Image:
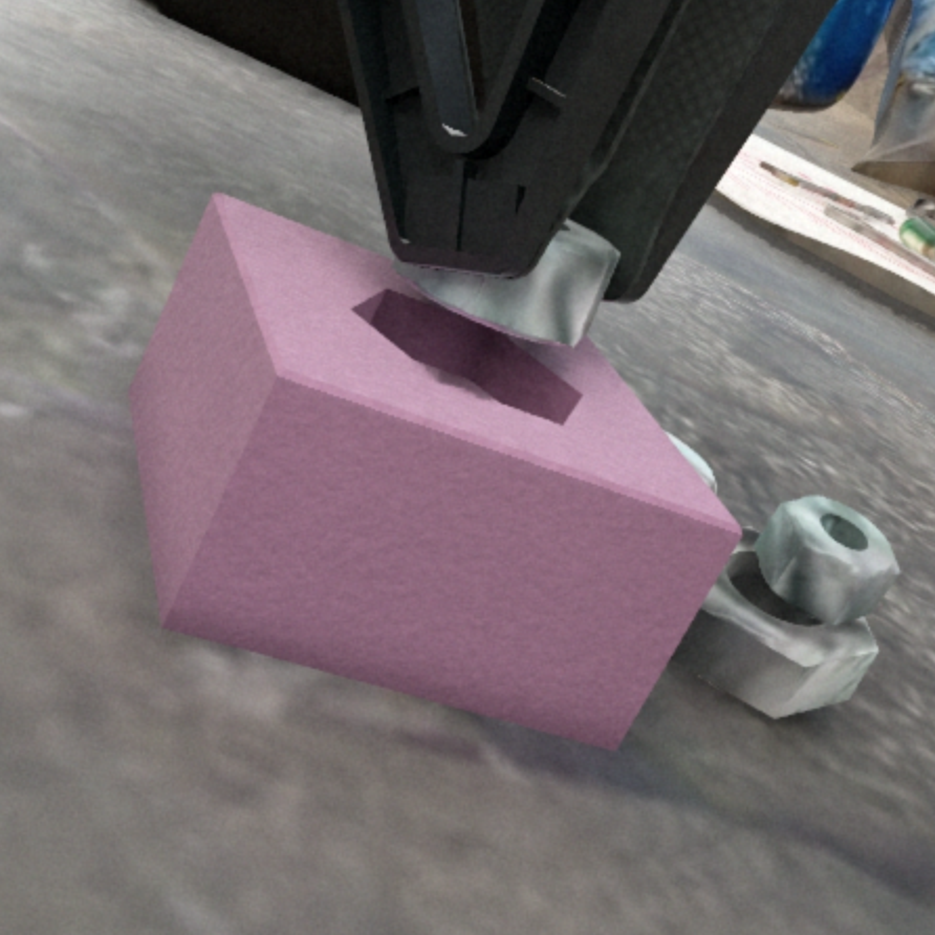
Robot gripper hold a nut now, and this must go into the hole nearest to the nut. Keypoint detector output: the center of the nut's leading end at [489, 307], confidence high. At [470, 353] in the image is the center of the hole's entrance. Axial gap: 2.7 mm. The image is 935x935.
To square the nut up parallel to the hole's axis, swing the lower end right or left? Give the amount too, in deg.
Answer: left, 5°
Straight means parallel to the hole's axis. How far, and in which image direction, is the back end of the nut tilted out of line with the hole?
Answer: 5° to the left
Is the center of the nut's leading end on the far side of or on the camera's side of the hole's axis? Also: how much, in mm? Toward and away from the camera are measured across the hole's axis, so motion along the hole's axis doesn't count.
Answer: far side, 8.3 mm
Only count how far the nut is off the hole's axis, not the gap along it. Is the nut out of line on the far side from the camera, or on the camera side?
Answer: On the far side from the camera, 8.3 mm.
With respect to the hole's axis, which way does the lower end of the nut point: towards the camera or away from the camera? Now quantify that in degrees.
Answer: towards, 3°
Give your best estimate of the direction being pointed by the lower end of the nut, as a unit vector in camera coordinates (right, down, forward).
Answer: [-0.37, 0.89, 0.27]
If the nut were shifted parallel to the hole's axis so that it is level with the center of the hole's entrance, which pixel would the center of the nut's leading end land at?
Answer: [477, 331]
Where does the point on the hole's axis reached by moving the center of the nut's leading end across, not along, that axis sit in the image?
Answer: [483, 328]
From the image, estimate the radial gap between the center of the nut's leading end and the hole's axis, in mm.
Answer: 8.3 mm
